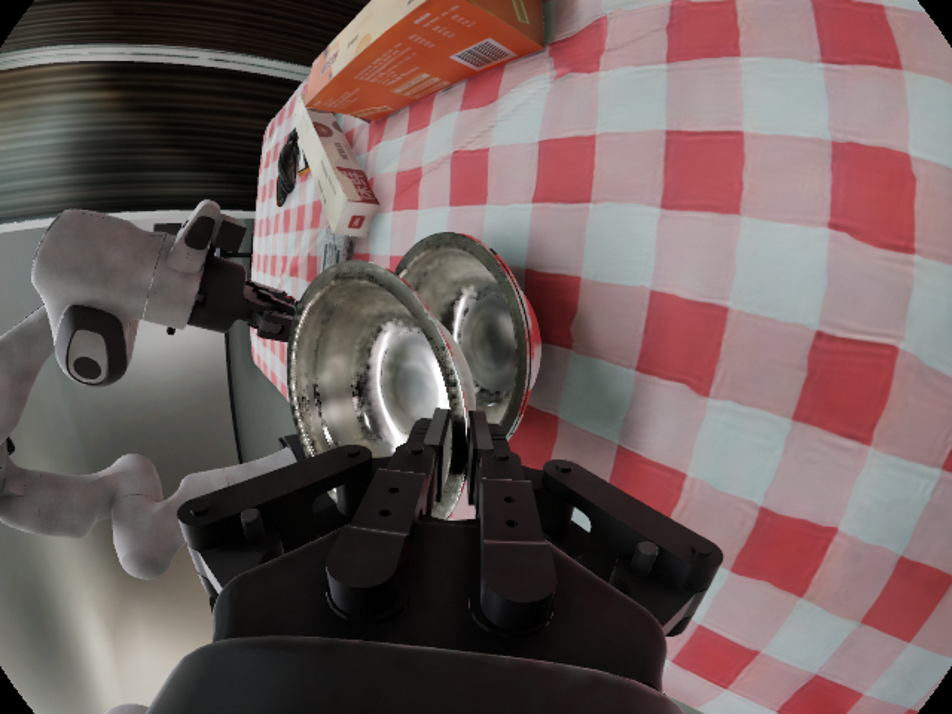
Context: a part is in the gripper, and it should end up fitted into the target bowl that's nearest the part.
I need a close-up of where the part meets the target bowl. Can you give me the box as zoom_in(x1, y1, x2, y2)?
zoom_in(160, 70, 720, 630)
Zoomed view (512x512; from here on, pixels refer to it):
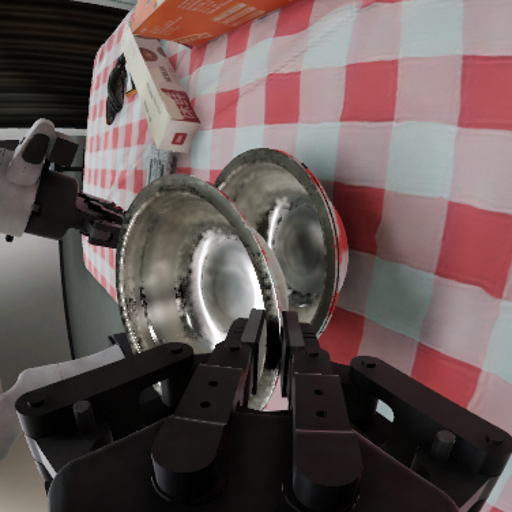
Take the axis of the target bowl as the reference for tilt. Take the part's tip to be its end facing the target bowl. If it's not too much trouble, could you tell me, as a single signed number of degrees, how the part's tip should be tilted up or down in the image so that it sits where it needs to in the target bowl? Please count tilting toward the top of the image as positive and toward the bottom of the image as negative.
-3°
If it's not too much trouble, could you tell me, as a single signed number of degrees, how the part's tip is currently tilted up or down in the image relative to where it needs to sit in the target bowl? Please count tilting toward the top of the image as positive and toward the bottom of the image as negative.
+3°
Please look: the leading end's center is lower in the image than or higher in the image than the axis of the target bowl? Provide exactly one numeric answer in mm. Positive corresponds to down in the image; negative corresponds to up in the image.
+20.9
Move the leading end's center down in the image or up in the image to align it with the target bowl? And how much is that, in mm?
20.9 mm up
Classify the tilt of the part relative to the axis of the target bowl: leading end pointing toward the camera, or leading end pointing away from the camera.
away
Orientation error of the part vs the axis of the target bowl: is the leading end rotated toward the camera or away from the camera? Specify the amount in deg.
11° away
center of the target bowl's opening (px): (253,254)
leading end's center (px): (235,291)
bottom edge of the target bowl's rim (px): (267,348)
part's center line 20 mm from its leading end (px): (210,298)
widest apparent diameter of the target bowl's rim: 190 px
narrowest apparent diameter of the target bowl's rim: 118 px
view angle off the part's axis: 46°
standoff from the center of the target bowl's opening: 19.0 mm
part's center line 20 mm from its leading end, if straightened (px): (205,296)
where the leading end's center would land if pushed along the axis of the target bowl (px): (260,287)
